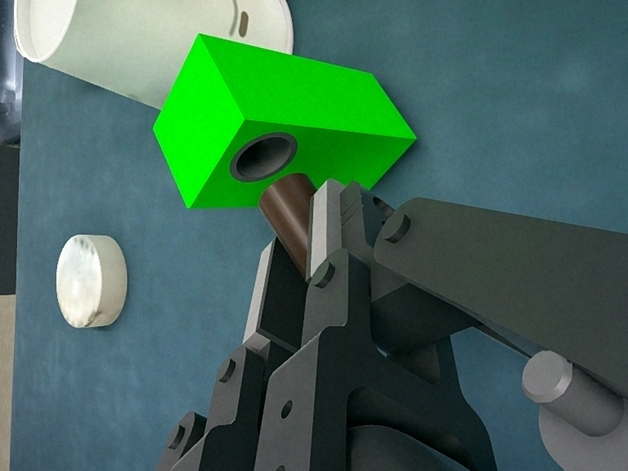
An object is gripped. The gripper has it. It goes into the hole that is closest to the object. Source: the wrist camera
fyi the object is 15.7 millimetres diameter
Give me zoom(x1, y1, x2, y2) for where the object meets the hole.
zoom(180, 100, 360, 280)
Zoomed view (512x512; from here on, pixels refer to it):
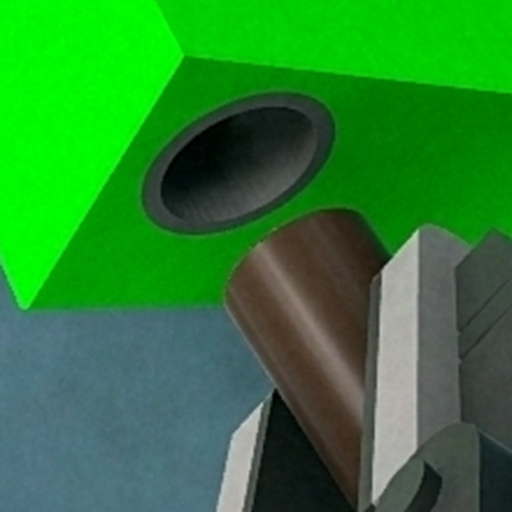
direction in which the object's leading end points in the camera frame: [-0.50, -0.77, 0.40]
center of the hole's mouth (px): [240, 166]
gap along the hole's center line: 13.2 mm
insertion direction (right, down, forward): [-0.44, -0.81, 0.40]

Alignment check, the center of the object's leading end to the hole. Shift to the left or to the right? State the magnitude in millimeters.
0.4 mm left
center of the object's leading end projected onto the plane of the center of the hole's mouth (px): [241, 160]
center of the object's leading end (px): [296, 264]

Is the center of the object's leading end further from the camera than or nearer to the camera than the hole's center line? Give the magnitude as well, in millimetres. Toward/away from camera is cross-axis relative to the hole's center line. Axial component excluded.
1.0 mm nearer

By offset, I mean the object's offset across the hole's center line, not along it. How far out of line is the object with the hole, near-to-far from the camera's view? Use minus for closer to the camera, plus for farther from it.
-1.0 mm

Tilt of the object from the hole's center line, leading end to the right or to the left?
left

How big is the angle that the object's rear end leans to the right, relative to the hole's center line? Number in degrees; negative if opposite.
4
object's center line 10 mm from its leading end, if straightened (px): [342, 349]

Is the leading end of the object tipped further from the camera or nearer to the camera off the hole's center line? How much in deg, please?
0°
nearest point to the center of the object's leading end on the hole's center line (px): [295, 270]
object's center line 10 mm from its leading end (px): [349, 344]
